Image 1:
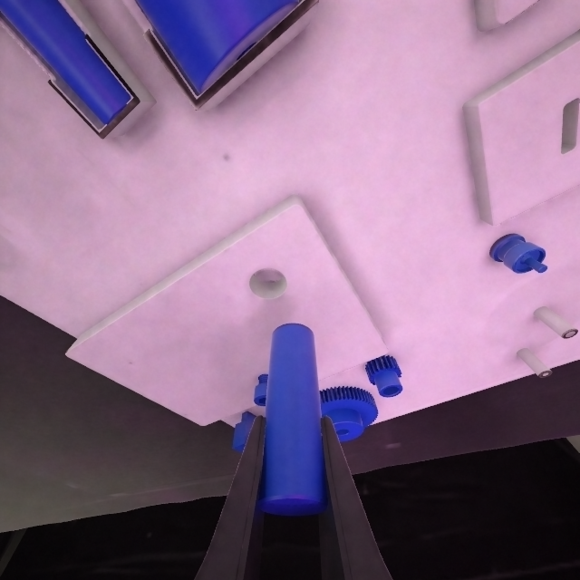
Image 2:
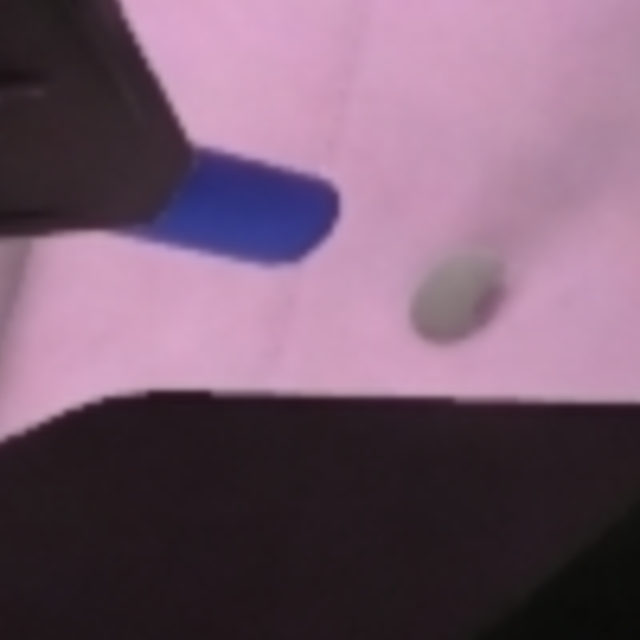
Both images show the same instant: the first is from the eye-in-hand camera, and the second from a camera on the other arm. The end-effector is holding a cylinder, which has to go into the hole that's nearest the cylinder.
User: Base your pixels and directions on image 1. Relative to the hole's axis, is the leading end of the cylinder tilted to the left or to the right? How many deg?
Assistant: 3 deg right

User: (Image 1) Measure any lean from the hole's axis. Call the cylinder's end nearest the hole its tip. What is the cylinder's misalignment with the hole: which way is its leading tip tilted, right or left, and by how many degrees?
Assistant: Right, 3 degrees

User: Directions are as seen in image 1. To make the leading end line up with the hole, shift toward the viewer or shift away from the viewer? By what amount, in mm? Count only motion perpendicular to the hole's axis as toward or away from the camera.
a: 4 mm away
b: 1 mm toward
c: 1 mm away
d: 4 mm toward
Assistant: d

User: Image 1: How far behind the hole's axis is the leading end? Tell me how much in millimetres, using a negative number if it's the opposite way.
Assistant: 4

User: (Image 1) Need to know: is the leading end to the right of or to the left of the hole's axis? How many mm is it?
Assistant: 10 mm right

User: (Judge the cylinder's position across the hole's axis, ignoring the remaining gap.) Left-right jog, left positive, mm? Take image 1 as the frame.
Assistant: 10 mm
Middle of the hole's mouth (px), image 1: [268, 284]
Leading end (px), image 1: [292, 337]
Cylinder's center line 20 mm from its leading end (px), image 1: [292, 385]
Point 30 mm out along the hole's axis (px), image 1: [266, 333]
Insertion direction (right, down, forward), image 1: [-0.05, -0.60, 0.80]
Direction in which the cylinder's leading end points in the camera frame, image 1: [0.01, -0.61, 0.79]
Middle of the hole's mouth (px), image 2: [458, 295]
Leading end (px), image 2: [291, 221]
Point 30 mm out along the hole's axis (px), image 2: [308, 263]
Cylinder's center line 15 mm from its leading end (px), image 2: [212, 202]
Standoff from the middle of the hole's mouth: 29 mm
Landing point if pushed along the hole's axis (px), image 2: [435, 254]
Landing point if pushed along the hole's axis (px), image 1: [289, 291]
